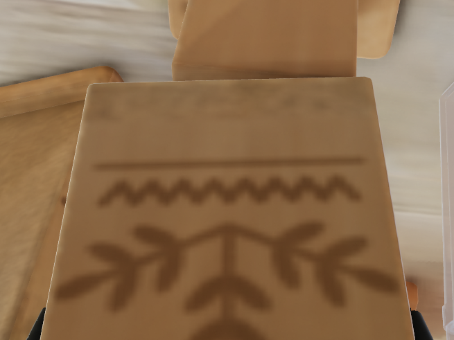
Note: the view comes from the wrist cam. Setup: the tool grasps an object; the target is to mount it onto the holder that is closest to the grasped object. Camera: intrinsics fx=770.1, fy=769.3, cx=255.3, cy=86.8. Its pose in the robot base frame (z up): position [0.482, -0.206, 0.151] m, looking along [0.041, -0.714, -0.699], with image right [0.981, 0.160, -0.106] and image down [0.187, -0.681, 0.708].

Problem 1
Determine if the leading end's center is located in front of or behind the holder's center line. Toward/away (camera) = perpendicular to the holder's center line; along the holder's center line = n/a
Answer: in front
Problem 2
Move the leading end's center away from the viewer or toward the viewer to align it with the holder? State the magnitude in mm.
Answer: 3.8 mm away
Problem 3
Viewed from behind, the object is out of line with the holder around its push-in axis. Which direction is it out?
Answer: Counterclockwise
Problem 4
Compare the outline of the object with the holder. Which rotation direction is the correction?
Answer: Clockwise
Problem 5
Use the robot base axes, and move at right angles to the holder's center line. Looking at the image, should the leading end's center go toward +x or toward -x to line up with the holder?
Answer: +x
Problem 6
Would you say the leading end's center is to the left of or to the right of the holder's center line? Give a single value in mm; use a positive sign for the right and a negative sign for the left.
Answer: -3.3
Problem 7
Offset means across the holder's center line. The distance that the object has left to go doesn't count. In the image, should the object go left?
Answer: No
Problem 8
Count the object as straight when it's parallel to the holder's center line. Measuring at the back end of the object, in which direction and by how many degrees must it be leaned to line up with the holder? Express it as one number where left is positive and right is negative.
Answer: +7°
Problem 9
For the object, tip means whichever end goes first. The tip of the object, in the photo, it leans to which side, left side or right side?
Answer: left
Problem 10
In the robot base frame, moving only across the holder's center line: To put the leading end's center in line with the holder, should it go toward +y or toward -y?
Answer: -y
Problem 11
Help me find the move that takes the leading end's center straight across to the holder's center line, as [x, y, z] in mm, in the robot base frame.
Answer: [3.5, -3.6, 0.0]
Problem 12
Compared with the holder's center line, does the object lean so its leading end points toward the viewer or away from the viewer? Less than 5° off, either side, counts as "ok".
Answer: ok
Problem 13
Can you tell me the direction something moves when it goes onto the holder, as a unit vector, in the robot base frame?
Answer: [0.00, 0.00, -1.00]
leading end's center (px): (236, 166)
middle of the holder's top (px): (260, 132)
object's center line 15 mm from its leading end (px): (236, 243)
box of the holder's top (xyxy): [168, 62, 358, 193]
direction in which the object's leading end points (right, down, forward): [-0.01, -0.72, 0.69]
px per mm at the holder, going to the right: 5.5
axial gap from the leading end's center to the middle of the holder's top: 11.5 mm
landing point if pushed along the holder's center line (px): (244, 116)
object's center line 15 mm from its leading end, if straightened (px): (224, 242)
